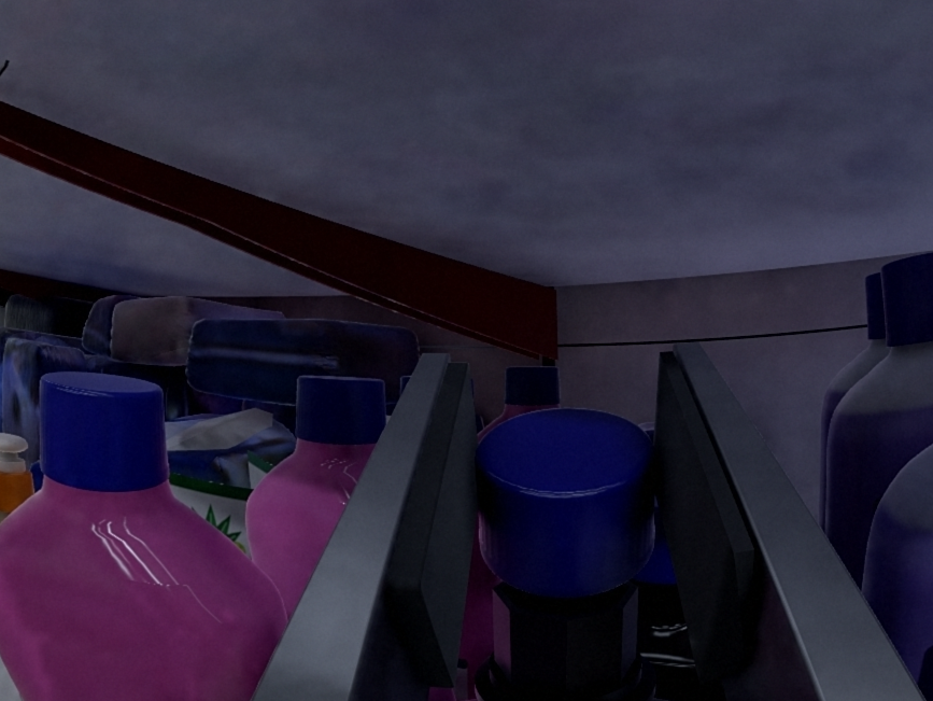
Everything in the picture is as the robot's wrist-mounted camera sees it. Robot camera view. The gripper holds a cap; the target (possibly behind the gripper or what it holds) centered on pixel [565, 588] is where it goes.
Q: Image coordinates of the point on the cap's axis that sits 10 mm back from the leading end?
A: (566, 492)
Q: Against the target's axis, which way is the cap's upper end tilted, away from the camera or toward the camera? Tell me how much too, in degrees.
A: toward, 21°
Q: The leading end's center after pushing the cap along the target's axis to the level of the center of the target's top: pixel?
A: (567, 579)
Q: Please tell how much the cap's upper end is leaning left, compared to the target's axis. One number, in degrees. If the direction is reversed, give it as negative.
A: +1
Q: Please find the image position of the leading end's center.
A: (567, 539)
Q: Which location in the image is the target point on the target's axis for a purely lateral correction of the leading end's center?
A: (565, 547)
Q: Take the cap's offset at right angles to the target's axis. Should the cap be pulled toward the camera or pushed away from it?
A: pulled
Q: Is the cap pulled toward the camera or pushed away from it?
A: pushed
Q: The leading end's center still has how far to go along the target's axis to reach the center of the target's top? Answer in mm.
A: 7.6 mm
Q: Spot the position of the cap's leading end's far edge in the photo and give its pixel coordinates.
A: (566, 491)
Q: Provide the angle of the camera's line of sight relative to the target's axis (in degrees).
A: 66°
